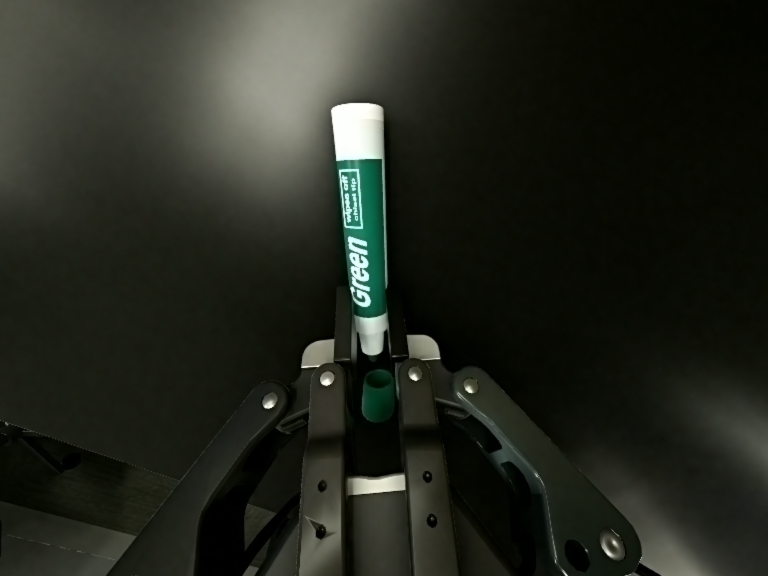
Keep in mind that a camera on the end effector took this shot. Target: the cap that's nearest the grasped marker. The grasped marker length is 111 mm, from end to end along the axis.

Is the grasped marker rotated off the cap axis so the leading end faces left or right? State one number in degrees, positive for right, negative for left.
+1

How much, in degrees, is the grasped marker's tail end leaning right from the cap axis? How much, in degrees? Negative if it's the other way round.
-1

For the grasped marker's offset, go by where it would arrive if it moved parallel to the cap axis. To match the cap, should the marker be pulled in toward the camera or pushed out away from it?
Pulled in

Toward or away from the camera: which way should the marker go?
Toward the camera
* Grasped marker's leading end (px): (373, 360)
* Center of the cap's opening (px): (379, 378)
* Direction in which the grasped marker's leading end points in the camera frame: [0.04, 0.91, 0.40]
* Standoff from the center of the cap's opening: 10.9 mm
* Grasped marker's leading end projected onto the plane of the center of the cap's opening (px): (374, 376)
